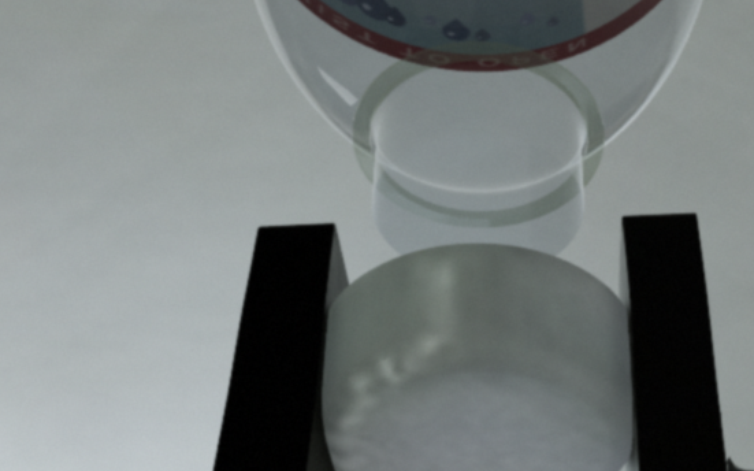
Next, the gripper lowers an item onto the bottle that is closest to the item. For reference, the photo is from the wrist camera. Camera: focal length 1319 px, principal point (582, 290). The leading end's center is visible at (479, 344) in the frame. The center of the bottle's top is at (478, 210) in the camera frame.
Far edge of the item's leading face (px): (478, 432)
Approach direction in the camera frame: [-0.04, -0.77, 0.64]

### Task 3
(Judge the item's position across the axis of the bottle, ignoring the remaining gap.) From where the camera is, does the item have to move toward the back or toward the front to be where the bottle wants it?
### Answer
back

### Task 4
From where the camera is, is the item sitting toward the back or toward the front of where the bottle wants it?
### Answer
front
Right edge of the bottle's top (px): (585, 212)
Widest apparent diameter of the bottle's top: 212 px
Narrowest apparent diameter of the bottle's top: 144 px
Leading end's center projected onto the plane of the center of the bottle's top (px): (481, 169)
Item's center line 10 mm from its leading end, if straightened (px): (478, 436)
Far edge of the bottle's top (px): (477, 279)

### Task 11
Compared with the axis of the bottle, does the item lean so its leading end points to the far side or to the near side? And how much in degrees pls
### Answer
1° to the far side
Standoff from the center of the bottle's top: 22.5 mm
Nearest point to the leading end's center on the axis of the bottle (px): (476, 383)
